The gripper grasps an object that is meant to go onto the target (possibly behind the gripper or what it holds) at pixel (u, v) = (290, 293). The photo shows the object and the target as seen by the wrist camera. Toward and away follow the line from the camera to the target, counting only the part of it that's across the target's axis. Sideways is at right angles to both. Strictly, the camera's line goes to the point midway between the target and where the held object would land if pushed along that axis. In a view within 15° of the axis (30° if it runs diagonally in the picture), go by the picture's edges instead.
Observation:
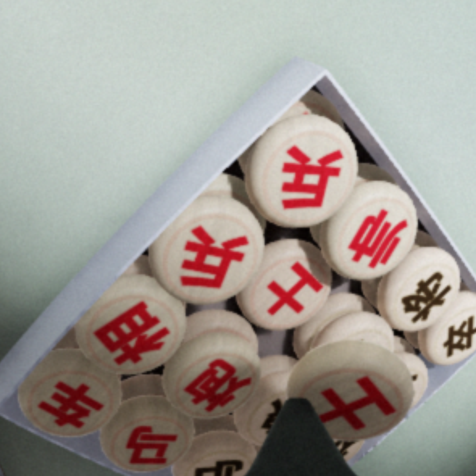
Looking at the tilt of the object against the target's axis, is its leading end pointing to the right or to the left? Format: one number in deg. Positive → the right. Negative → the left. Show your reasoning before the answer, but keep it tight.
Leading end at [349, 379]
10 mm back along its center line: [350, 414]
If it were straight, that would be at [371, 410]
The difference has a component of 20.0 px to the left
At about 4.94 px/mm, that's 20.0 / 4.94 = 4.0 mm
Its rear end leans asin(4.0 / 10) = 24° that way, so its leading end points to the right
Answer: 24
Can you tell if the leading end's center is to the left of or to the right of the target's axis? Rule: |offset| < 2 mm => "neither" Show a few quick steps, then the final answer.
Leading end at [349, 379], target at [290, 293]
Gap along the axis ≈ 35.3 mm
Pushed straight on, it lands at [289, 294]
Its miss has a component of 0.8 px to the left
Scale that way ≈ 3.82 px/mm
Offset = 0.8 / 3.82 = 0.2 mm
Answer: neither
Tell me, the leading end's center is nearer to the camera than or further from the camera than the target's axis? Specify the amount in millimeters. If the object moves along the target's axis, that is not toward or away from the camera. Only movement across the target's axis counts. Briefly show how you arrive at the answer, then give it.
Leading end at [349, 379], target at [290, 293]
Gap along the axis ≈ 35.3 mm
Pushed straight on, it lands at [289, 294]
Its miss has a component of 0.6 px further from the camera
Scale that way ≈ 2.95 px/mm
Offset = 0.6 / 2.95 = 0.2 mm
Answer: 0.2 mm further
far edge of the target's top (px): [310, 322]
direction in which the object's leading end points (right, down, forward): [0.07, -0.54, 0.84]
